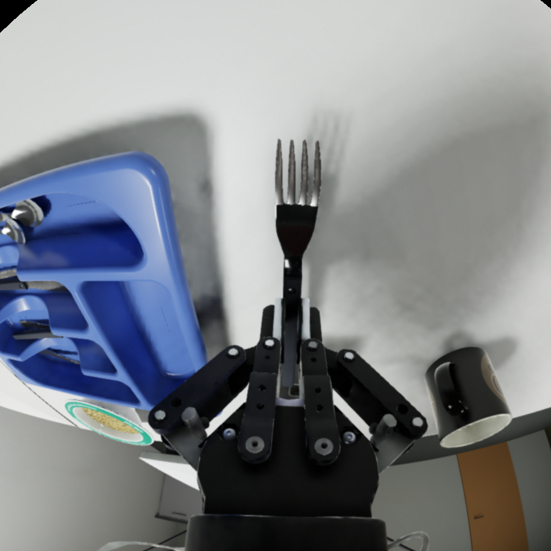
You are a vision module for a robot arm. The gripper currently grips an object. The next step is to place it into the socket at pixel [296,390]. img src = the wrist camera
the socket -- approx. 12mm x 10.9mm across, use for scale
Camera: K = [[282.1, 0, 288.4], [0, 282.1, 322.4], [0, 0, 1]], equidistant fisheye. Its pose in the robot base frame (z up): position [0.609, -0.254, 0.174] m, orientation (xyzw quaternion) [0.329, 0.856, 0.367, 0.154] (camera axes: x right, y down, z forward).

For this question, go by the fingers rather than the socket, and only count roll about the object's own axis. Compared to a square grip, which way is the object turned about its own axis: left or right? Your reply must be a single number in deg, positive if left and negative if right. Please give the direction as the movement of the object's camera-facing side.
+3
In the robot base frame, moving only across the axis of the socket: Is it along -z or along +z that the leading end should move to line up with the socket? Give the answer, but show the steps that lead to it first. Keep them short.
Move right ≈ 8.0 mm, along [-0.72, 0.70, 0.05]
Move to the far side ≈ -1.3 mm, along [-0.04, 0.04, -1.00]
z: 8.0 × 0.05 + -1.3 × -1.0 = 1.7 mm
Final answer: +z
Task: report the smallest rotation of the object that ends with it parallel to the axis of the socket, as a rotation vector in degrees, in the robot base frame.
[-3, 3, 0]
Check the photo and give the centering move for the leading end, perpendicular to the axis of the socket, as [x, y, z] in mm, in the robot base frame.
[-5.7, 5.5, 1.7]
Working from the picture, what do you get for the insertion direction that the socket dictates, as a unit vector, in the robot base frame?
[0.70, 0.72, 0.00]
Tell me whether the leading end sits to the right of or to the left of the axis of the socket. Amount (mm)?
Left, 8.0 mm
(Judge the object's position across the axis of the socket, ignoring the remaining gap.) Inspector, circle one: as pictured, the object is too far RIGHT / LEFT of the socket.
Left
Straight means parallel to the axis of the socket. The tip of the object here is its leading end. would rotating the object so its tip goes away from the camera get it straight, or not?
yes
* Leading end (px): (288, 383)
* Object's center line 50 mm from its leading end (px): (289, 344)
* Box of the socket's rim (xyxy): [289, 384, 303, 396]
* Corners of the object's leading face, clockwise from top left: (283, 378), (294, 379), (293, 387), (282, 386)
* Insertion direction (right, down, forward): [-0.03, 0.68, 0.73]
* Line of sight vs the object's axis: 35°
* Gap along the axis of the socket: 9.4 mm
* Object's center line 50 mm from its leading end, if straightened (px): (290, 348)
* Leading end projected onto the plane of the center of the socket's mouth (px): (288, 388)
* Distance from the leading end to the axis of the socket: 8.1 mm
